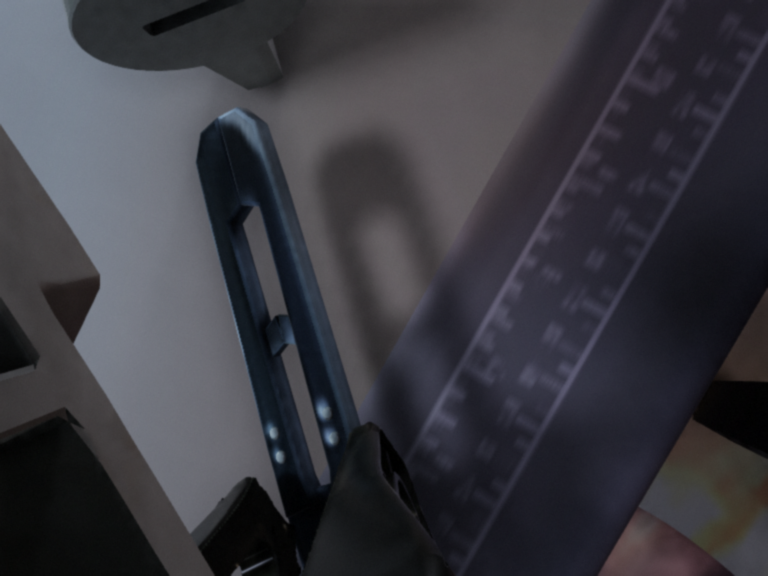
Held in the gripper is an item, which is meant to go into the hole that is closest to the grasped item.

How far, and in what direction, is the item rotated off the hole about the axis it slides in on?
27 degrees counterclockwise

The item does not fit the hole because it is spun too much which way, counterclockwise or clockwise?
counterclockwise

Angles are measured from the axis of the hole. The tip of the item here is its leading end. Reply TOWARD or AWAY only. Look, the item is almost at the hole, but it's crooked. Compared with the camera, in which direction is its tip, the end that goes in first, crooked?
AWAY

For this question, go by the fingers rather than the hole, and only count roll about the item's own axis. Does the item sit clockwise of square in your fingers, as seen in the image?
No

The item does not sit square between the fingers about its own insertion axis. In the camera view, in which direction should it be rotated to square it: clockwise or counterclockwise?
Clockwise

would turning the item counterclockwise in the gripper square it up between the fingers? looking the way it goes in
no

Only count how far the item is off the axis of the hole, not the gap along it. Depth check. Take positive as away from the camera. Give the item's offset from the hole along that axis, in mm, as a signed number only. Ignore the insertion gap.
+14.6

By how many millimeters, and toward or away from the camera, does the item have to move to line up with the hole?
14.6 mm toward the camera.
